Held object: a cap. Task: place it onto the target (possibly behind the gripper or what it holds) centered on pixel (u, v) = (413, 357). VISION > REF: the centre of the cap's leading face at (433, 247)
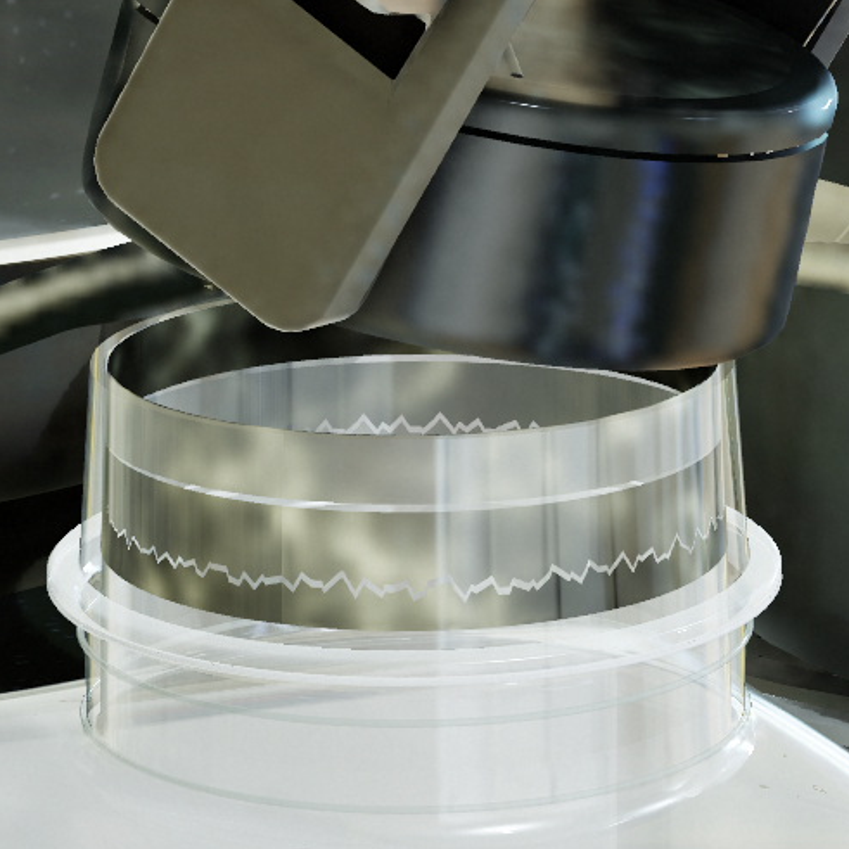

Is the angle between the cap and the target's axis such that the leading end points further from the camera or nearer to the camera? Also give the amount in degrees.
Further, 2.8°
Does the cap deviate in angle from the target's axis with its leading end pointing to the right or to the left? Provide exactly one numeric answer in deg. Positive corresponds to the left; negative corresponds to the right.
12.0
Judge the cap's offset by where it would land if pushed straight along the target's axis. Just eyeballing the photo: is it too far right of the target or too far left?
It's too far right.
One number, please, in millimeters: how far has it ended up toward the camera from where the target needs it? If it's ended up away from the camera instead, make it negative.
-6.5 mm
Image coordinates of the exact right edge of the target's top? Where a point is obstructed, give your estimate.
(738, 354)
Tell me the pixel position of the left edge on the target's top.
(86, 359)
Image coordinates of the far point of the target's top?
(412, 282)
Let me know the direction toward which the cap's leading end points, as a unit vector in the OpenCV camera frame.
[-0.21, 0.93, 0.31]
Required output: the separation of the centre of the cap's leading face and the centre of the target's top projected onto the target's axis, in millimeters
6.9 mm
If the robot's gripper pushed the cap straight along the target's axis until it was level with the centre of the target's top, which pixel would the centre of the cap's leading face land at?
(434, 336)
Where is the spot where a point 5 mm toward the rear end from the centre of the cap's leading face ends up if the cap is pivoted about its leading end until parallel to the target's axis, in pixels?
(433, 183)
